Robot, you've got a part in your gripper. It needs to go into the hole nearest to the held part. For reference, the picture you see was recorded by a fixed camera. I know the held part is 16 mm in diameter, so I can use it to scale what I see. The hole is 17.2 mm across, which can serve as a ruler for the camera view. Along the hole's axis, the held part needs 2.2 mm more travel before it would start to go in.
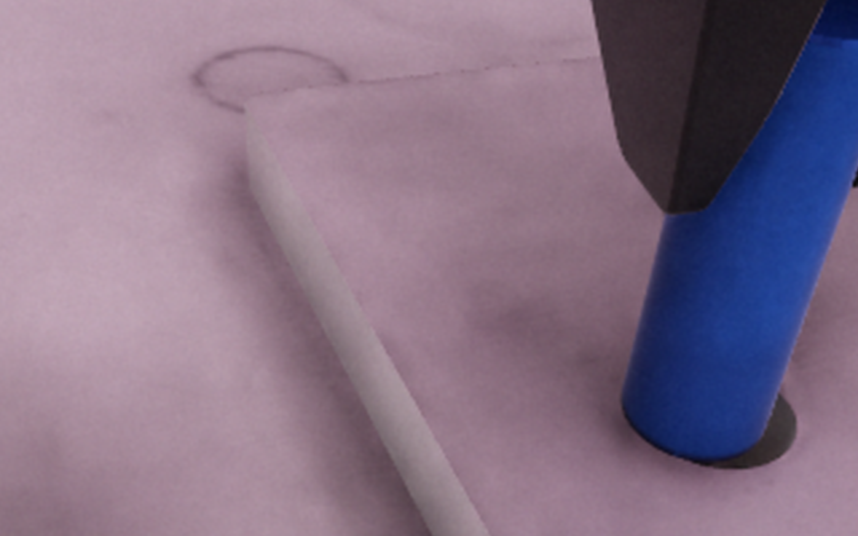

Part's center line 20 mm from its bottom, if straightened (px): [723, 256]
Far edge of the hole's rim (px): [728, 367]
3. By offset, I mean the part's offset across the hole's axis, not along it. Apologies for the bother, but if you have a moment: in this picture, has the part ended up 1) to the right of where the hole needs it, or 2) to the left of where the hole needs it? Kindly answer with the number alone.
2
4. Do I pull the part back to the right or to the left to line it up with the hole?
right
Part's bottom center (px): [693, 410]
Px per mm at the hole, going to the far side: 5.8
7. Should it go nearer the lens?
No
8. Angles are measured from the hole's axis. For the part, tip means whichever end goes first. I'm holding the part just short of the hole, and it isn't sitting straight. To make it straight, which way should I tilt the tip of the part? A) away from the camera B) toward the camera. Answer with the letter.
B
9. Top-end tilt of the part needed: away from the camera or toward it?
The top end needs tilting 4° away from the camera.
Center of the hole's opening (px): [719, 414]
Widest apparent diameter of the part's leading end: 149 px
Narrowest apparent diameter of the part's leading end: 102 px
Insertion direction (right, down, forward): [-0.14, 0.77, 0.62]
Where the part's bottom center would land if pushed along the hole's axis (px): [690, 425]
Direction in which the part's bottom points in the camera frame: [-0.20, 0.71, 0.68]
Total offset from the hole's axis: 4.1 mm
